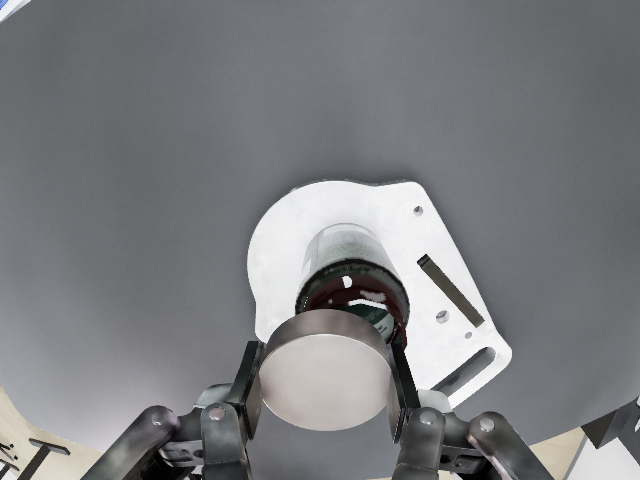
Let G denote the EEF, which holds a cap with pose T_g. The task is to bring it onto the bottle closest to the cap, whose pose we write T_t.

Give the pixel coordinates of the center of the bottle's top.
(357, 344)
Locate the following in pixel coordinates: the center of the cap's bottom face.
(326, 361)
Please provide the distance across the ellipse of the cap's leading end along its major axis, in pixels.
123
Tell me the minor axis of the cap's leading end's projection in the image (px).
94
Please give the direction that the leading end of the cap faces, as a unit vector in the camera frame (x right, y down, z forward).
[0.03, -0.29, 0.96]
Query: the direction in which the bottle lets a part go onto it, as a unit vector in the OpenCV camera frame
[0.02, -0.29, 0.96]
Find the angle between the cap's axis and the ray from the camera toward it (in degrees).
38.9
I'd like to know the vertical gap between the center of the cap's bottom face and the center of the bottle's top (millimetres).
10.5
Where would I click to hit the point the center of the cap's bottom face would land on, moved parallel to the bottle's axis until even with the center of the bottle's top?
(326, 348)
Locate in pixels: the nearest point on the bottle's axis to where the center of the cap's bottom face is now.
(359, 358)
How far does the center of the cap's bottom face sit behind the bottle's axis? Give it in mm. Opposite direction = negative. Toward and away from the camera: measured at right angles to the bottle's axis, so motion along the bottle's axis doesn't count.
0.6
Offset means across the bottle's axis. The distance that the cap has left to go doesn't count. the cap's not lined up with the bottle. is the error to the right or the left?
to the left
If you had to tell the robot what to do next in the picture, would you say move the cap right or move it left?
I'd say move it right.
